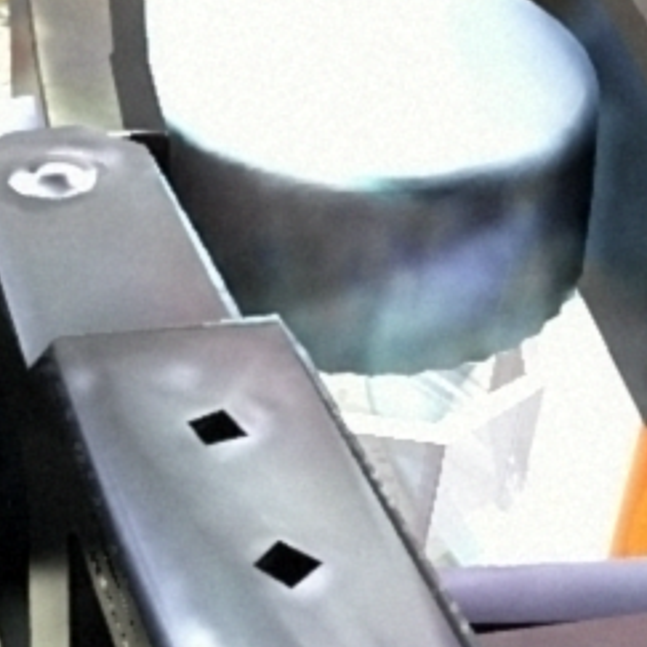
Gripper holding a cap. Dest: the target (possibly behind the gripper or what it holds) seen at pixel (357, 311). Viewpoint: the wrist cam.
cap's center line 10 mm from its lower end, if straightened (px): (357, 111)
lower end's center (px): (337, 231)
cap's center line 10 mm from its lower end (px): (346, 108)
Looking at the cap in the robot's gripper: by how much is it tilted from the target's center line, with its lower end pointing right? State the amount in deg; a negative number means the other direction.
4
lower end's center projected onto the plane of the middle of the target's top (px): (325, 308)
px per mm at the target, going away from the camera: 8.7
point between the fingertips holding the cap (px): (298, 25)
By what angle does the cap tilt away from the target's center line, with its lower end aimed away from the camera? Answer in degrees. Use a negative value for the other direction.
-1
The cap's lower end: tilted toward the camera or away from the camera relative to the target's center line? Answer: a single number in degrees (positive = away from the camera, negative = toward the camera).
-1
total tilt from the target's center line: 4°
